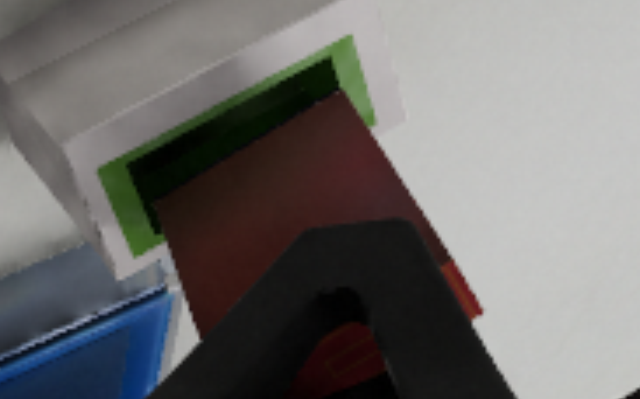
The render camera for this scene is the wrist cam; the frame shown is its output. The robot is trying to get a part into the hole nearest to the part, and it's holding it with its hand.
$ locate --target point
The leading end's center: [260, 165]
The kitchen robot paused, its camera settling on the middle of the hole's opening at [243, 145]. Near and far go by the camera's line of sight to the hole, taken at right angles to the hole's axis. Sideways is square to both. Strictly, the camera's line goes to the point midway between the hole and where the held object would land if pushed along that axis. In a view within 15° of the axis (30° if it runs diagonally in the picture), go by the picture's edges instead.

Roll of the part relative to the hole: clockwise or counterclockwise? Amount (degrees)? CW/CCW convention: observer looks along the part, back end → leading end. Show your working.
Across its leading end, its midline runs from [168, 221] to [354, 108]
Matched to the hole, that would run from [158, 205] to [362, 125]
So it's rolled about 12° counterclockwise
So: counterclockwise, 12 deg
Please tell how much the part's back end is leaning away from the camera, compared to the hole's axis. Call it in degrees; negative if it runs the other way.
-4
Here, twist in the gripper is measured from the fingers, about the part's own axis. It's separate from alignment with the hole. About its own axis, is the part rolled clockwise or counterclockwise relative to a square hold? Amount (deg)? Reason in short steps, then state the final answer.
Across its leading end, its midline runs from [168, 221] to [354, 108]
Square in the fingers, that would run from [159, 206] to [361, 124]
So it's rolled about 11° counterclockwise
So: counterclockwise, 11 deg
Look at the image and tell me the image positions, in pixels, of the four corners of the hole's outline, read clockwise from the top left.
[125, 164], [330, 54], [352, 127], [155, 237]
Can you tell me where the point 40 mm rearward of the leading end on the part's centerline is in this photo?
[346, 339]
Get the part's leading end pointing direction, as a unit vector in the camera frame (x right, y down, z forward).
[-0.24, -0.49, 0.84]
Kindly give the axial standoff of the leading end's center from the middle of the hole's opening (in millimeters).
7.4 mm
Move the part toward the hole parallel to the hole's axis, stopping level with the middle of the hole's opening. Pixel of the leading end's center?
[238, 145]
